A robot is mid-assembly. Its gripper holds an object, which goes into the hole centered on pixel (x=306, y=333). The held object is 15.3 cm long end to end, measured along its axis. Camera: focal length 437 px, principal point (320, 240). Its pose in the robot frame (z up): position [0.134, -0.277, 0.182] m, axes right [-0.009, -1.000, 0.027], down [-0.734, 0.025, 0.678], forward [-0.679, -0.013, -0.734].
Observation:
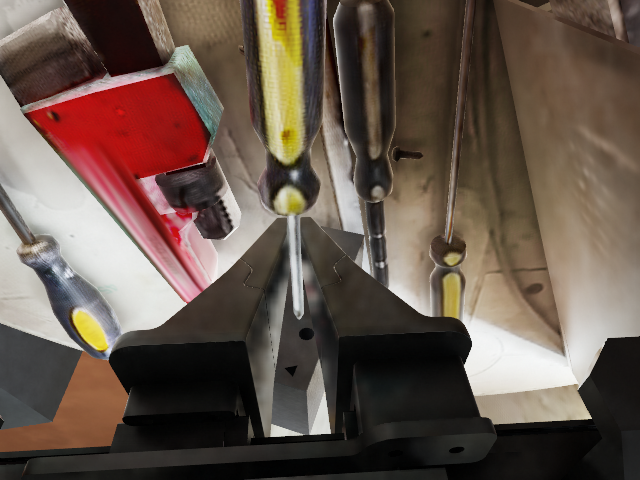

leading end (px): (299, 317)
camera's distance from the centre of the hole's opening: 18.7 cm
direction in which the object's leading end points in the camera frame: [-0.02, 0.73, 0.69]

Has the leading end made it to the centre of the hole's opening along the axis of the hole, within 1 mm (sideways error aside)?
yes
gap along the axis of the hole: 0 mm
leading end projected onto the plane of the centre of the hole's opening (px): (299, 318)
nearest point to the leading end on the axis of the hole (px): (306, 333)
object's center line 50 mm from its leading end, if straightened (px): (293, 231)

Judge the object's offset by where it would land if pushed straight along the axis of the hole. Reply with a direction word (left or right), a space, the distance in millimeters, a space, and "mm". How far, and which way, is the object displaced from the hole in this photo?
left 3 mm

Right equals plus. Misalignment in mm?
-3 mm

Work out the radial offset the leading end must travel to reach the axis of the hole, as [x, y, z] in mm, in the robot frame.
[0.0, -3.2, 8.3]

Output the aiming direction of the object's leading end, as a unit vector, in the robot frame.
[-1.00, 0.02, -0.01]

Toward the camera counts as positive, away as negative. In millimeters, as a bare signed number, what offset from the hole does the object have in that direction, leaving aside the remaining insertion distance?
-8

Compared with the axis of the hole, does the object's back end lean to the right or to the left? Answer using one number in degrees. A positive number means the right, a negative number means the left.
1

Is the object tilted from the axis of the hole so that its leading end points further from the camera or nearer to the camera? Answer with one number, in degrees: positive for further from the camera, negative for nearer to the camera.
1

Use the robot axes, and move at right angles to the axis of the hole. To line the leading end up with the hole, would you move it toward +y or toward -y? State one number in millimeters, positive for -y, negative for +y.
3
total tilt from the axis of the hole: 2°
